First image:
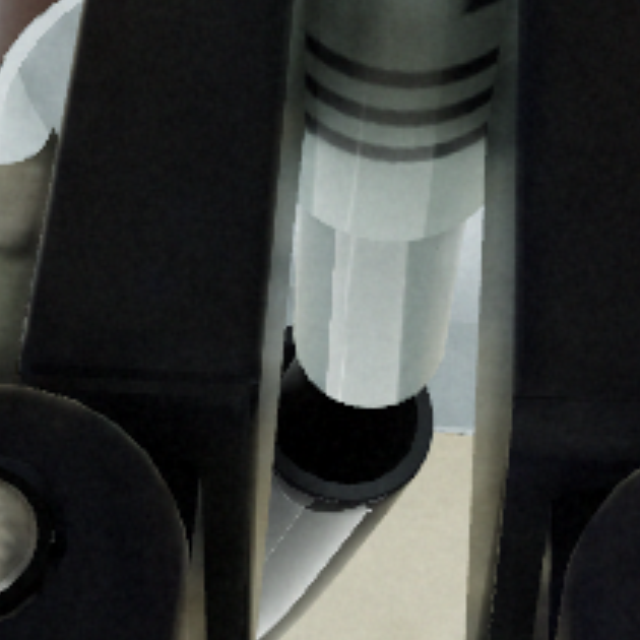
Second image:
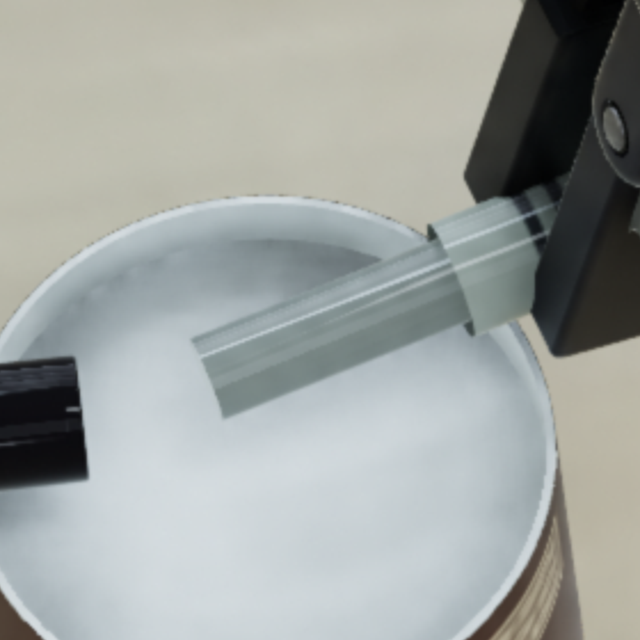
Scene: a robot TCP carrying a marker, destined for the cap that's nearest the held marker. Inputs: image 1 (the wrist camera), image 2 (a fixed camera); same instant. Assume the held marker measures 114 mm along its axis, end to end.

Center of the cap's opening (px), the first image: (340, 406)
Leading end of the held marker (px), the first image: (369, 334)
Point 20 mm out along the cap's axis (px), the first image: (440, 261)
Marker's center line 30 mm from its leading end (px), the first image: (393, 95)
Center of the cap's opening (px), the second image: (82, 418)
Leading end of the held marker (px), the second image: (206, 380)
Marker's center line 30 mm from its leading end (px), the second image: (479, 269)
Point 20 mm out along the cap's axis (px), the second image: (279, 395)
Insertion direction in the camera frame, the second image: [-0.99, 0.12, -0.08]
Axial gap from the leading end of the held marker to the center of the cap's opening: 12.8 mm
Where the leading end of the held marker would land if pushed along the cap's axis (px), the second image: (80, 394)
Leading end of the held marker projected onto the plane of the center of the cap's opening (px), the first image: (310, 423)
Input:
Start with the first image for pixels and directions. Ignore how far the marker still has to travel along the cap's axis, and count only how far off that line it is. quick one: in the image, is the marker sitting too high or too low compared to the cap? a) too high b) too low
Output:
b
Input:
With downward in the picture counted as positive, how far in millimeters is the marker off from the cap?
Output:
+1.4 mm
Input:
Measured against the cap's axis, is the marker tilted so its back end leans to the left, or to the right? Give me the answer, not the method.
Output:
Left
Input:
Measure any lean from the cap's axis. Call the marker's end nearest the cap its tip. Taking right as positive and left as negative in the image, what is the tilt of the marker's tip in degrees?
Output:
15°
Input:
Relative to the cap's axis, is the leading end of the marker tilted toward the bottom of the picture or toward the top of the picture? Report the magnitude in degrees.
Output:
Up, 4°
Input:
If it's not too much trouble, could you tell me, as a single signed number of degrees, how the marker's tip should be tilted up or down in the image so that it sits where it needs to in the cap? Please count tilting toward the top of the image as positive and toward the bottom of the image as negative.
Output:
-4°
